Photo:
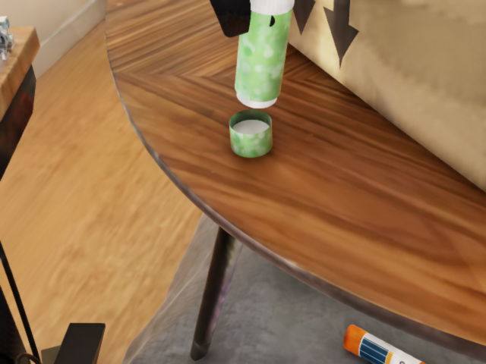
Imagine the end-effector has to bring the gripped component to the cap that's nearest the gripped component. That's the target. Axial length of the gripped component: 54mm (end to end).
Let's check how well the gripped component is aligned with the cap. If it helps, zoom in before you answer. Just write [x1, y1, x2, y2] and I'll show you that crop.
[160, 0, 390, 230]
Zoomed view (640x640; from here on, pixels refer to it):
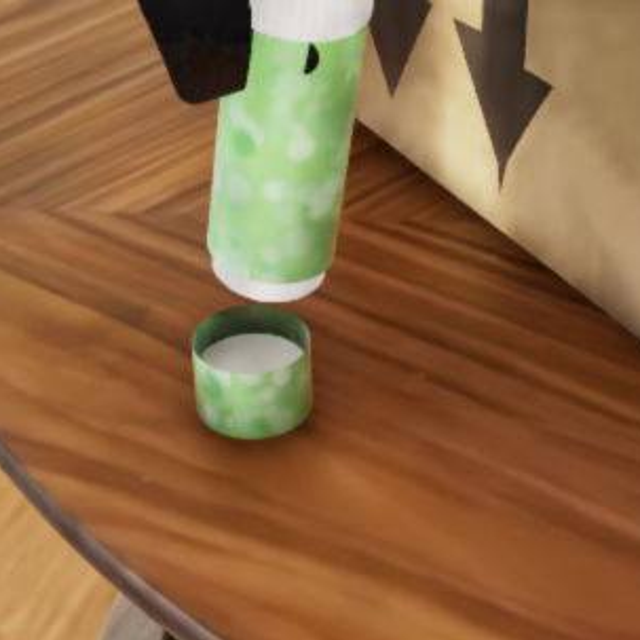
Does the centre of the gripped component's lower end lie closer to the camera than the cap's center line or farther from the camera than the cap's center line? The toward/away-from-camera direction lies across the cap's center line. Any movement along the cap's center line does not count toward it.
Closer
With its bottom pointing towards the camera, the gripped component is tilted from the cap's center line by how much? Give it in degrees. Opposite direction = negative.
-1
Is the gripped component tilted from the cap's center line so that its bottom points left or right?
Left
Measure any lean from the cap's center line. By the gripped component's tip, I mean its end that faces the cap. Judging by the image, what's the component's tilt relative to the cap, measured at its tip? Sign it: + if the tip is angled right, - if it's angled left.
-7°
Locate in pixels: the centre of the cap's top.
[253, 363]
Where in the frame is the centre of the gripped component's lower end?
[267, 273]
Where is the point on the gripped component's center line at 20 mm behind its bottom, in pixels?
[280, 154]
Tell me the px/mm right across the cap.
6.5
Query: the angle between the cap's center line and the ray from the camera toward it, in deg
53
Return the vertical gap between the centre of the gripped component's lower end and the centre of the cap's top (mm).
22
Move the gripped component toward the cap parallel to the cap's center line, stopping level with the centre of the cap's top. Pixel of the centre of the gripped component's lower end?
[273, 394]
